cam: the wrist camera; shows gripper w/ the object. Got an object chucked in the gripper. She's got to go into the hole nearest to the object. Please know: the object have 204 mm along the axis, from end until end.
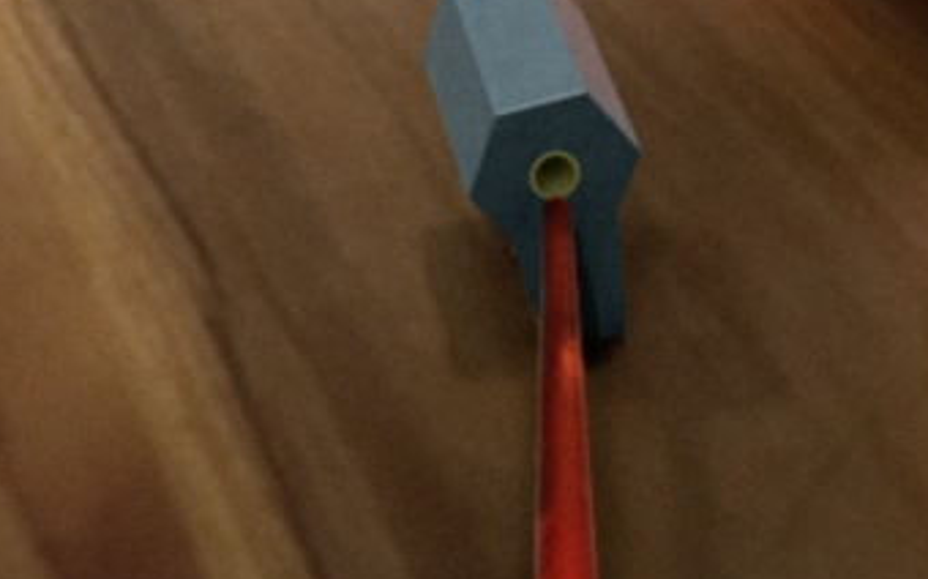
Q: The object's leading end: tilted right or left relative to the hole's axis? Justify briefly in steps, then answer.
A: Leading end at (556, 205)
50 mm back along its center line: (558, 489)
If it were straight, that would be at (657, 479)
The difference has a component of 95.5 px left
At about 9.65 px/mm, that's 95.5 / 9.65 = 9.9 mm
Its back end leans asin(9.9 / 50) = 11° that way, so its leading end points right
=> Right
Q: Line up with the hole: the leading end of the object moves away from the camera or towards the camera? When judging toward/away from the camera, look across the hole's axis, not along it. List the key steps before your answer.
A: Leading end at (556, 205), hole at (555, 175)
Gap along the axis ≈ 2.1 mm
Pushed straight in, it lands at (553, 196)
Its miss has a component of 18.1 px away from the camera
Scale that way ≈ 7.43 px/mm
Offset = 18.1 / 7.43 = 2.4 mm
=> Towards
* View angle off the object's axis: 33°
